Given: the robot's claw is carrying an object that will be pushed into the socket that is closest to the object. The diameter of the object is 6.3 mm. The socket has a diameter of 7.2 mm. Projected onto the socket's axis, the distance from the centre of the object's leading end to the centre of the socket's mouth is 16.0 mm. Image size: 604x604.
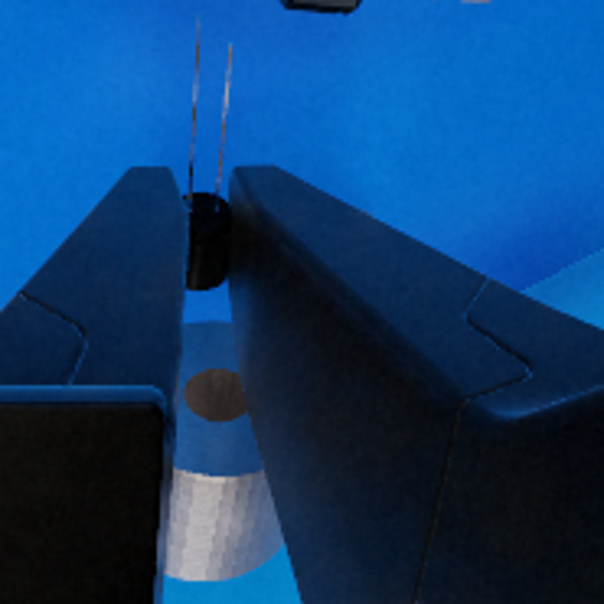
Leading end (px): (196, 271)
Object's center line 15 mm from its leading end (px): (208, 150)
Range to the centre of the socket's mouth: 12.4 cm
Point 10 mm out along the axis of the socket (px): (228, 331)
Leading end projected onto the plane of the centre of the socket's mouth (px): (184, 377)
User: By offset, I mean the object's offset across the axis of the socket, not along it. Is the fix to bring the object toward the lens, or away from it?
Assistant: Toward the lens, 2 mm.
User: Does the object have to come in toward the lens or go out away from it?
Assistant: in
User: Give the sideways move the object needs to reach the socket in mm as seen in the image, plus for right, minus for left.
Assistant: +4 mm
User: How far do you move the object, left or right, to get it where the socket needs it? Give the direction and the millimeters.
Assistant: 4 mm right
